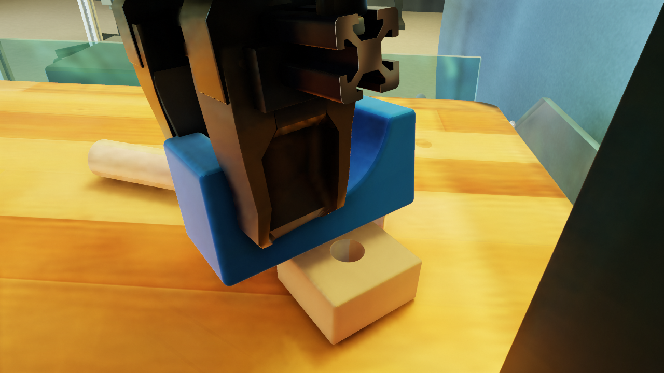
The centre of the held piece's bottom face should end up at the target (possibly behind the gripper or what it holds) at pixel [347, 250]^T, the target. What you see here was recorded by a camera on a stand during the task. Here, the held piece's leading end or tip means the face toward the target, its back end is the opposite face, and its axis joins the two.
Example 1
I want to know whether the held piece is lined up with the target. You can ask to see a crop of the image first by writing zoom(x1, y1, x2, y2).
zoom(170, 43, 500, 373)
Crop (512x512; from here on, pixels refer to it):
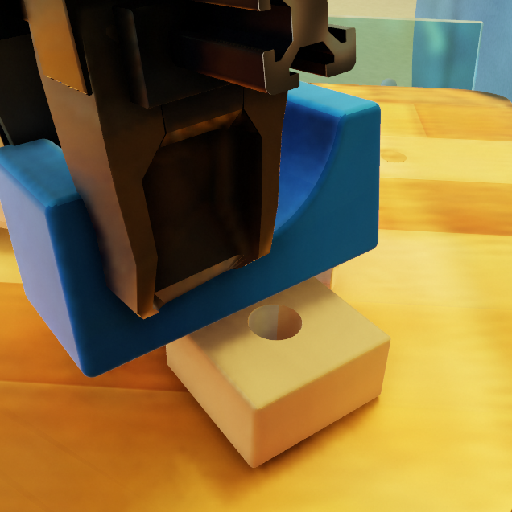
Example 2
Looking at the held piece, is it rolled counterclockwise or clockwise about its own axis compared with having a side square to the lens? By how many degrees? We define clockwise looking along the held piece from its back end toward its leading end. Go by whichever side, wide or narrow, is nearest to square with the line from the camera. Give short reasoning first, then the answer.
Across its leading end, its midline runs from (53, 338) to (331, 223)
Square to the camera, that would run from (45, 294) to (366, 254)
So it's rolled about 28° counterclockwise
So: counterclockwise, 28 deg
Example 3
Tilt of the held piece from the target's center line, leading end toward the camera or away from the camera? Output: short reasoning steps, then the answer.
Leading end at (209, 274)
10 mm back along its center line: (203, 227)
If it were straight, that would be at (208, 229)
The difference has a component of 2.6 px away from the camera
At about 3.03 px/mm, that's 2.6 / 3.03 = 0.9 mm
Its back end leans asin(0.9 / 10) = 5° that way, so its leading end points toward the camera
So: toward
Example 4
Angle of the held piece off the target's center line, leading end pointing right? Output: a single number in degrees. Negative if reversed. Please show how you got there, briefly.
Leading end at (209, 274)
10 mm back along its center line: (203, 227)
If it were straight, that would be at (208, 229)
The difference has a component of 5.3 px left
At about 5.59 px/mm, that's 5.3 / 5.59 = 0.9 mm
Its back end leans asin(0.9 / 10) = 5° that way, so its leading end points right
So: +5
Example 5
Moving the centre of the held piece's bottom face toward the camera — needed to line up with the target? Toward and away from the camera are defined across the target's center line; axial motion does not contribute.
yes
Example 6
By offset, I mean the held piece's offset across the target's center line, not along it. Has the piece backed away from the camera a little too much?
Yes
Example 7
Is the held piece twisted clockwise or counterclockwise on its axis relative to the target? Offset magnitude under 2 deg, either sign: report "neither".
neither
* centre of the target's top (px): (275, 321)
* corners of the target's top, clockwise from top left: (160, 308), (289, 254), (395, 335), (256, 411)
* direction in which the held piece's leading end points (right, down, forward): [0.07, 0.89, 0.46]
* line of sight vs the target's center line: 49 deg
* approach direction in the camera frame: [-0.02, 0.85, 0.53]
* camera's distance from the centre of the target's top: 11.7 cm
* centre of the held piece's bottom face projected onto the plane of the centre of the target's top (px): (209, 287)
